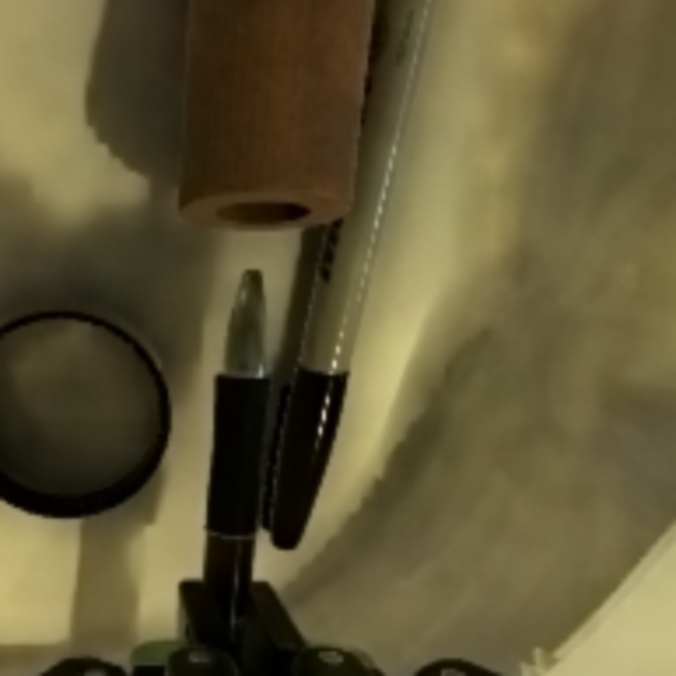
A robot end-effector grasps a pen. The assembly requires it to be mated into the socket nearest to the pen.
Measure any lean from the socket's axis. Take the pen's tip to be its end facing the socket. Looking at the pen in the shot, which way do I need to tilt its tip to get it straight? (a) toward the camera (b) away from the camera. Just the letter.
b
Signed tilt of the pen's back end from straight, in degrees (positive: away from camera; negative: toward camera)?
+8°
